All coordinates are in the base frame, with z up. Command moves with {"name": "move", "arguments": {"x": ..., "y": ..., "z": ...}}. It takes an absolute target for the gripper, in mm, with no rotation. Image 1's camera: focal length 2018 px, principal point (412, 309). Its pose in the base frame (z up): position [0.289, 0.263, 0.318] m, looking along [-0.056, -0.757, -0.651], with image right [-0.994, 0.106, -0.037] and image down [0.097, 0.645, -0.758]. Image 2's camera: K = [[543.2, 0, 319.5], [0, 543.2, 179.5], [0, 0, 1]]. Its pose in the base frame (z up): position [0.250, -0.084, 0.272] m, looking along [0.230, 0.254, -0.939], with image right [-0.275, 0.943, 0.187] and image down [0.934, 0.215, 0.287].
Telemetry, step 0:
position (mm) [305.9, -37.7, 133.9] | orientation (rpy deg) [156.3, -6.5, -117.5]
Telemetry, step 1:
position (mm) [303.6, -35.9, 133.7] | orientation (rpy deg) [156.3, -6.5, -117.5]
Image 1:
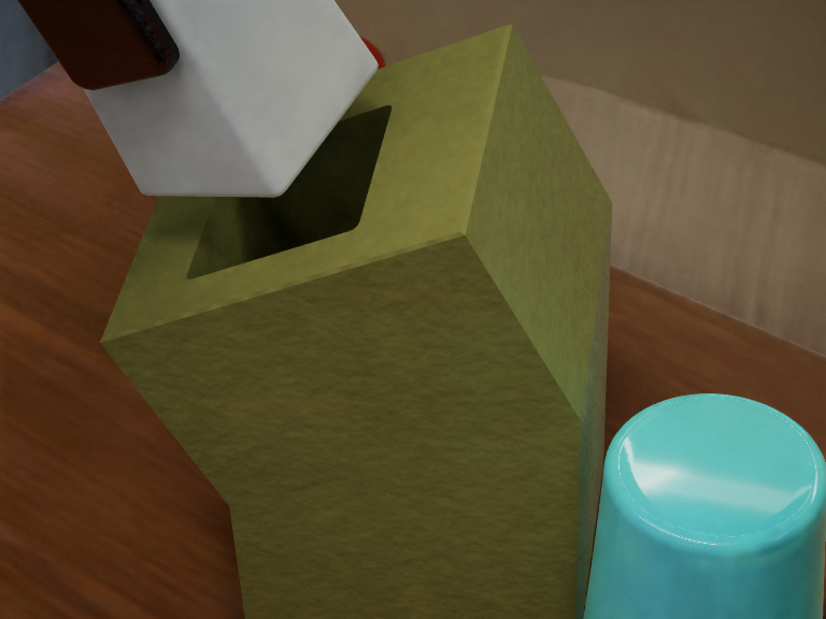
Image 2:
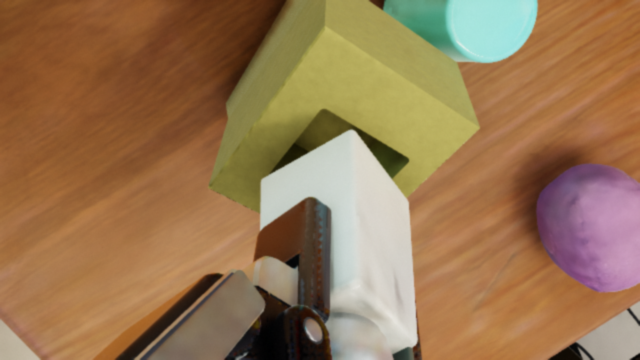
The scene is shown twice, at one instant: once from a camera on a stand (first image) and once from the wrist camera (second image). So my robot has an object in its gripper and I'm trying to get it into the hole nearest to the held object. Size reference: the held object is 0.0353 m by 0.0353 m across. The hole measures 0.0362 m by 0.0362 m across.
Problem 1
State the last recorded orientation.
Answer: [156.3, -6.5, -117.5]
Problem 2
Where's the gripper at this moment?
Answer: [303.6, -35.9, 133.7]
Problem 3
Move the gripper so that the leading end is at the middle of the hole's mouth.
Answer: {"name": "move", "arguments": {"x": 299.5, "y": -34.0, "z": 121.6}}
